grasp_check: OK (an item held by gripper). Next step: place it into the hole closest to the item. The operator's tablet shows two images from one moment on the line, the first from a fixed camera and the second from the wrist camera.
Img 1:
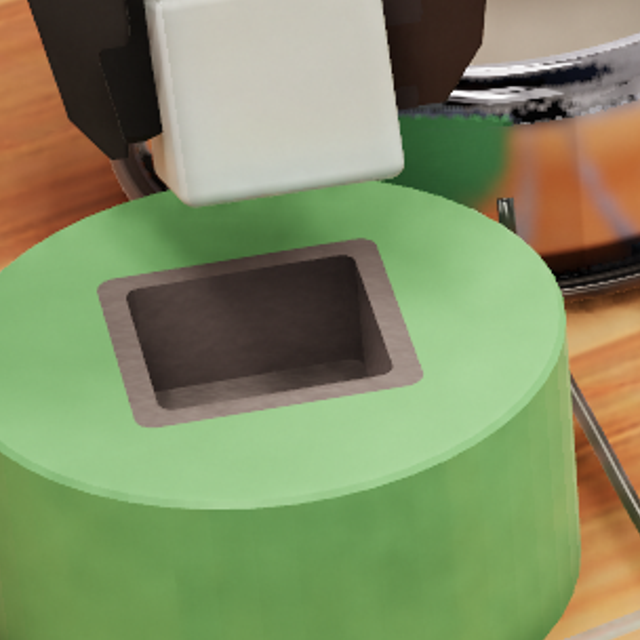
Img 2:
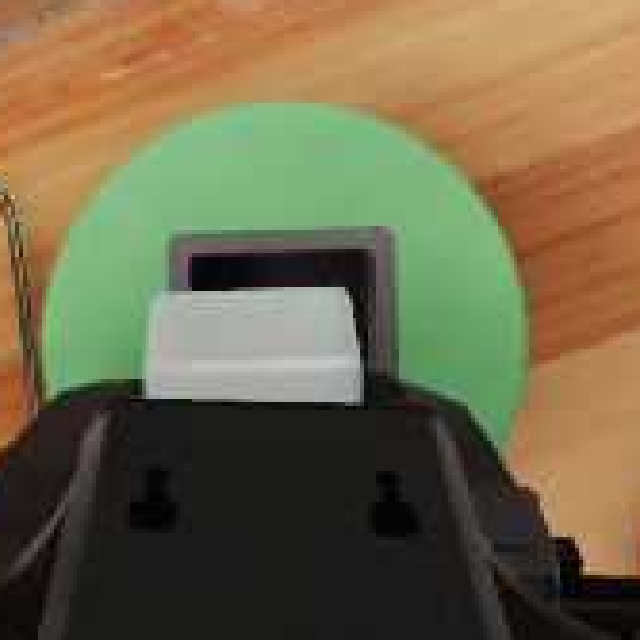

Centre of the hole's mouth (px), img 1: (258, 331)
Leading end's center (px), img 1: (280, 179)
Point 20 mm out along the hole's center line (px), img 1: (242, 177)
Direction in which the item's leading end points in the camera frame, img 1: [0.12, 0.98, 0.17]
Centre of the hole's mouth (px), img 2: (283, 344)
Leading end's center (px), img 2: (252, 375)
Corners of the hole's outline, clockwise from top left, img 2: (186, 253), (375, 247), (378, 434), (192, 439)
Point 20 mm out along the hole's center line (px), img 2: (287, 347)
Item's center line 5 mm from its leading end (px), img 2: (252, 392)
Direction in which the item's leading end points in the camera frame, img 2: [0.03, -0.44, 0.90]
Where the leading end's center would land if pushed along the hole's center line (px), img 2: (251, 370)
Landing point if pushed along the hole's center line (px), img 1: (292, 308)
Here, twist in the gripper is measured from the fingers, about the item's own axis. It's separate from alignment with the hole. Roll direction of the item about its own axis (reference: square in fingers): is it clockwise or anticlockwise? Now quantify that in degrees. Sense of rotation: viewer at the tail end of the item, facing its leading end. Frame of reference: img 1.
4 degrees anticlockwise
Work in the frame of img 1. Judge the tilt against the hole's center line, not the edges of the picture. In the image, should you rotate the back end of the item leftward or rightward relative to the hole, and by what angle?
Rightward, 2°
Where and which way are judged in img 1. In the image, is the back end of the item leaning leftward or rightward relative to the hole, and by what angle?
Leftward, 2°
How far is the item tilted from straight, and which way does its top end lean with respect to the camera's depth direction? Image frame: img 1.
22 degrees, top end away from the camera
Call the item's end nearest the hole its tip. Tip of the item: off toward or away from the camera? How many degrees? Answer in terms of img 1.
Toward, 22°
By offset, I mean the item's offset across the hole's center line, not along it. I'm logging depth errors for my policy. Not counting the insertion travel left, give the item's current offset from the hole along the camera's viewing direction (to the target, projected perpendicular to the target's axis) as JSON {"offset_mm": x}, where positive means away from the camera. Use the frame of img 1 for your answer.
{"offset_mm": 4.1}
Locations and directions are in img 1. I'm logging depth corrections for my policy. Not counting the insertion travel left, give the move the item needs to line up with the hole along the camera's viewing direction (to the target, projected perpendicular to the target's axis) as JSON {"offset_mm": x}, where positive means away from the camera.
{"offset_mm": -4.1}
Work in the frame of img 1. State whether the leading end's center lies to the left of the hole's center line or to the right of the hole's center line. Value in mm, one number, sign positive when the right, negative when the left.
4.1
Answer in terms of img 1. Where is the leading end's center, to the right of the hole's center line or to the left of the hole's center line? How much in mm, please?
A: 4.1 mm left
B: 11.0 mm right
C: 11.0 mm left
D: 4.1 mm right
D
